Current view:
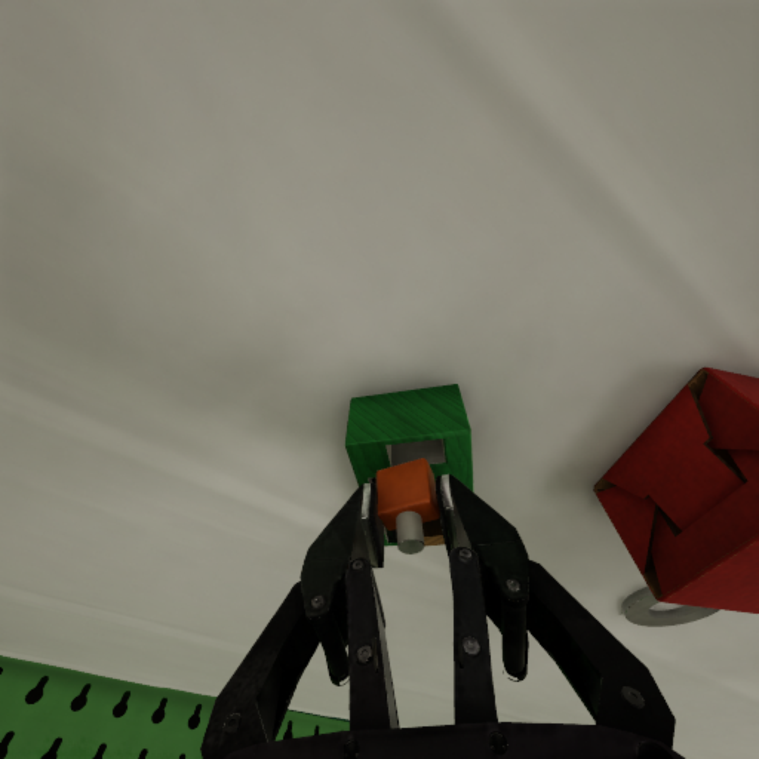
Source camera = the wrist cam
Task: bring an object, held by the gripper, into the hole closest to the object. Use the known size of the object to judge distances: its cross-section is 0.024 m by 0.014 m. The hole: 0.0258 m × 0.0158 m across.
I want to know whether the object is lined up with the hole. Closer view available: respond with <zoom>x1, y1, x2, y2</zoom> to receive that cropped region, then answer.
<zoom>300, 400, 480, 580</zoom>
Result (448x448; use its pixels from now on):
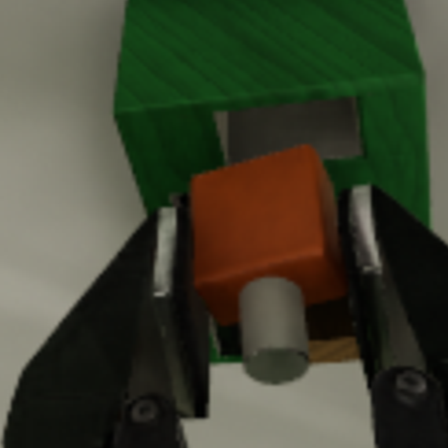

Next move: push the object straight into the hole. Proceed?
No. Twist the object 11.9° clockwise, as seen from its back end. Shift the object 6 mm right and 4 mm toward the camera. Then slide it straight in.

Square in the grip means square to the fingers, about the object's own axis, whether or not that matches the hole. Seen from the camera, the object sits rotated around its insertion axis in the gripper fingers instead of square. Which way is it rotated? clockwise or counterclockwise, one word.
counterclockwise

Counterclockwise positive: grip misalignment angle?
+13.4°

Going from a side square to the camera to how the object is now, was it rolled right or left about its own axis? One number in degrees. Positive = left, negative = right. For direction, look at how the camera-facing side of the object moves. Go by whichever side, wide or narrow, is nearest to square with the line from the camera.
+16.6

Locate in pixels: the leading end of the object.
[260, 177]

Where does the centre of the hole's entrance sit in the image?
[289, 137]

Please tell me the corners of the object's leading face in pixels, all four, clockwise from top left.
[189, 171], [309, 136], [331, 183], [215, 214]

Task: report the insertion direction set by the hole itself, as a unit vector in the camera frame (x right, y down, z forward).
[0.02, -0.58, 0.81]

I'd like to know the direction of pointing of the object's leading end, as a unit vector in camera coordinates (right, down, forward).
[-0.01, -0.56, 0.83]

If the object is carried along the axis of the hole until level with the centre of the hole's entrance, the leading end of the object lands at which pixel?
[259, 153]

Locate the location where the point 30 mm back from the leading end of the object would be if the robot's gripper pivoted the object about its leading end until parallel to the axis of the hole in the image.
[268, 332]
